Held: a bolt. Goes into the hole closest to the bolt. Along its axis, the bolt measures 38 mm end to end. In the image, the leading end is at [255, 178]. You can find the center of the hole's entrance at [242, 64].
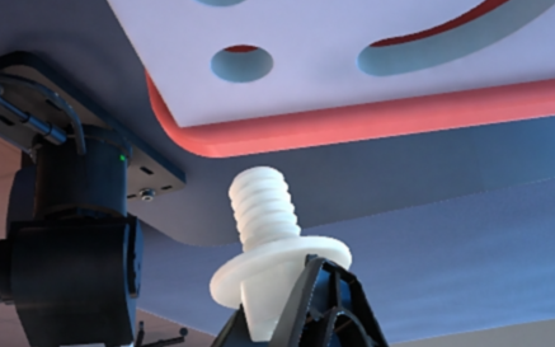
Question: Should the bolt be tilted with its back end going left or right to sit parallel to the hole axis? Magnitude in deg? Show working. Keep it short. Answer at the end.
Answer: Leading end at [255, 178]
30 mm back along its center line: [285, 289]
If it were straight, that would be at [264, 297]
The difference has a component of 21.5 px right
At about 4.4 px/mm, that's 21.5 / 4.4 = 4.9 mm
Its back end leans asin(4.9 / 30) = 9° that way, so its leading end points left
Answer: 9 degrees left
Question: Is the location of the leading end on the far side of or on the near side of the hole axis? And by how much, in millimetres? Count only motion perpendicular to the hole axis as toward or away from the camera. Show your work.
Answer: Leading end at [255, 178], hole at [242, 64]
Gap along the axis ≈ 26.7 mm
Pushed straight in, it lands at [248, 85]
Its miss has a component of 20.4 px to the far side
Scale that way ≈ 2.31 px/mm
Offset = 20.4 / 2.31 = 8.8 mm
Answer: 8.8 mm to the far side
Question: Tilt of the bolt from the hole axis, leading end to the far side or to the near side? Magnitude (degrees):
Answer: 5 degrees to the far side
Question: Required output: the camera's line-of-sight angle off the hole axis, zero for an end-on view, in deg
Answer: 55
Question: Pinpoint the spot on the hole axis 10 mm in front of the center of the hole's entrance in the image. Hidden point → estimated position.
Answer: [244, 100]
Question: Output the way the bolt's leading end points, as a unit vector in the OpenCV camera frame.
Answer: [-0.25, -0.88, 0.41]
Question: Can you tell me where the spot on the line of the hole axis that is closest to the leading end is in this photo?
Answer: [249, 162]
